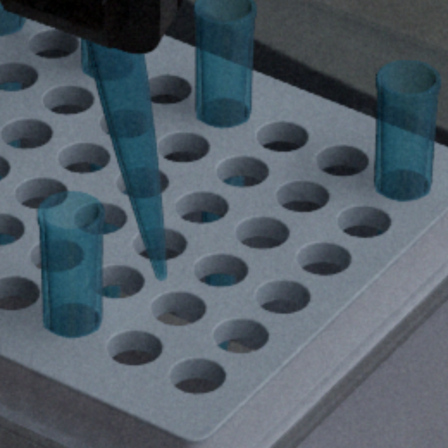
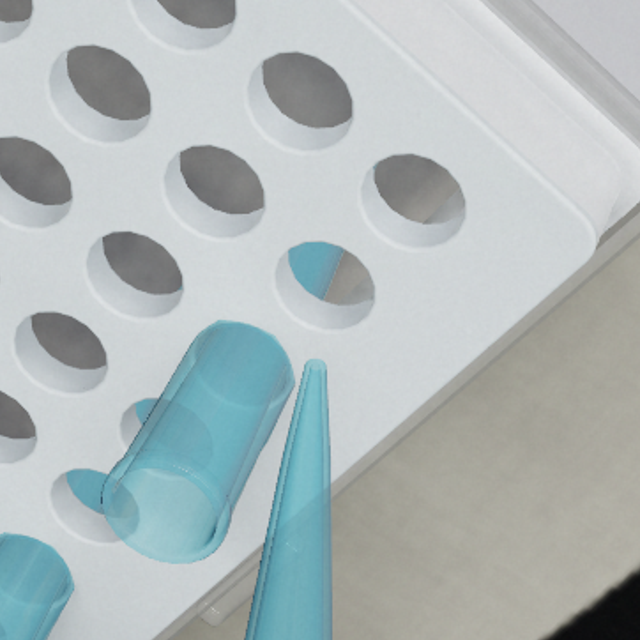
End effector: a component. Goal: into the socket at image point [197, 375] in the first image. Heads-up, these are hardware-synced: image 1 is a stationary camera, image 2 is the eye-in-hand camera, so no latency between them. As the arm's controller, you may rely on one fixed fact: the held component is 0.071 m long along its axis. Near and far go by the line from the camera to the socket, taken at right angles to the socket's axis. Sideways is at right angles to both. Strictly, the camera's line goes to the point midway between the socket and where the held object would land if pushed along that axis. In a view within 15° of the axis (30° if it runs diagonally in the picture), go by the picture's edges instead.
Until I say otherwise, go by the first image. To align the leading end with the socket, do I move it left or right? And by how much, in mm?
right, 5 mm
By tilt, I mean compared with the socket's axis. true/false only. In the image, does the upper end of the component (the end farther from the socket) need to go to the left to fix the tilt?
false
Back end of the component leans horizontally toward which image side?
Left
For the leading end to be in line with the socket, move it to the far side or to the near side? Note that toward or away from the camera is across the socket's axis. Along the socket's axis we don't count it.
near side
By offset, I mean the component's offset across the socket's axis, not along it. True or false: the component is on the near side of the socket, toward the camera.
False
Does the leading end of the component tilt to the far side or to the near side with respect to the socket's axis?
far side
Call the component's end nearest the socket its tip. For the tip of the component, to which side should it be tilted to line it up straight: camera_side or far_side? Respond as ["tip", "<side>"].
["tip", "camera_side"]
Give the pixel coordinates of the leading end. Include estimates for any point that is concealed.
(161, 276)
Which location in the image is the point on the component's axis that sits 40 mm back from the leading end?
(120, 76)
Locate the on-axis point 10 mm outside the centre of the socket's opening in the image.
(197, 318)
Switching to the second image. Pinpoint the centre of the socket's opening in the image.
(411, 203)
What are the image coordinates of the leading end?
(315, 366)
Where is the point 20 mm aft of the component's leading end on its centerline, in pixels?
(294, 585)
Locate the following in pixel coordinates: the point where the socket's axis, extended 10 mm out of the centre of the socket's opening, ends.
(377, 275)
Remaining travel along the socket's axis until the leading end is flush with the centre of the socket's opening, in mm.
15 mm
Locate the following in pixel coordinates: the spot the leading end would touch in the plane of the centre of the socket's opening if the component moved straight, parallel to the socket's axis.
(370, 254)
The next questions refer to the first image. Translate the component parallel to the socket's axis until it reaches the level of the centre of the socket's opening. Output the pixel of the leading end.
(161, 362)
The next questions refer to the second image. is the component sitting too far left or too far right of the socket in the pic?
too far left
